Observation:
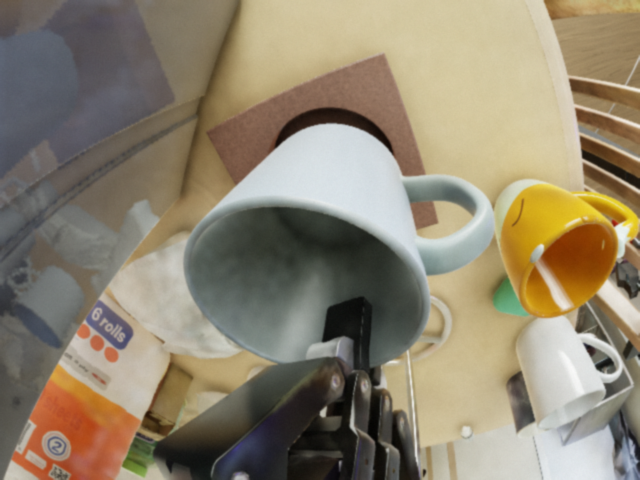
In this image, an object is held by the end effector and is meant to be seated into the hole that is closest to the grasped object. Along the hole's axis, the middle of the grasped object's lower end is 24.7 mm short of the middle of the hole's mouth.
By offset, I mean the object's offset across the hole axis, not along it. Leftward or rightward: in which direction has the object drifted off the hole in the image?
Rightward
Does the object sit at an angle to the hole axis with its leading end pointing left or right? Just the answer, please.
Right
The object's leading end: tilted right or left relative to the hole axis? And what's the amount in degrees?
Right, 3.8°
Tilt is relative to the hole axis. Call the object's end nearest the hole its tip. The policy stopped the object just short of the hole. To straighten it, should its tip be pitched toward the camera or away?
Its tip should be pitched away from the camera.
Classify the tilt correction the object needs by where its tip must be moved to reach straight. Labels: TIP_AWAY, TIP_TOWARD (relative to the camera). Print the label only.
TIP_AWAY
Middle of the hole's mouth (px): (331, 173)
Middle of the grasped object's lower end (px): (334, 189)
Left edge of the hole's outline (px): (266, 163)
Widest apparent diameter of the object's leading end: 136 px
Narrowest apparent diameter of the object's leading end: 118 px
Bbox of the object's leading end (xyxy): [269, 123, 403, 243]
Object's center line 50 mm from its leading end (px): (318, 243)
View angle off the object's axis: 29.3°
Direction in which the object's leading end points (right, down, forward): [0.18, -0.61, 0.77]
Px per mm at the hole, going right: 1.6
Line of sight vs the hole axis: 21.5°
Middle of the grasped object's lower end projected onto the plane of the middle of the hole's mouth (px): (337, 173)
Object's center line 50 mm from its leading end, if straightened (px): (327, 237)
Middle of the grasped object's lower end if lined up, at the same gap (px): (327, 188)
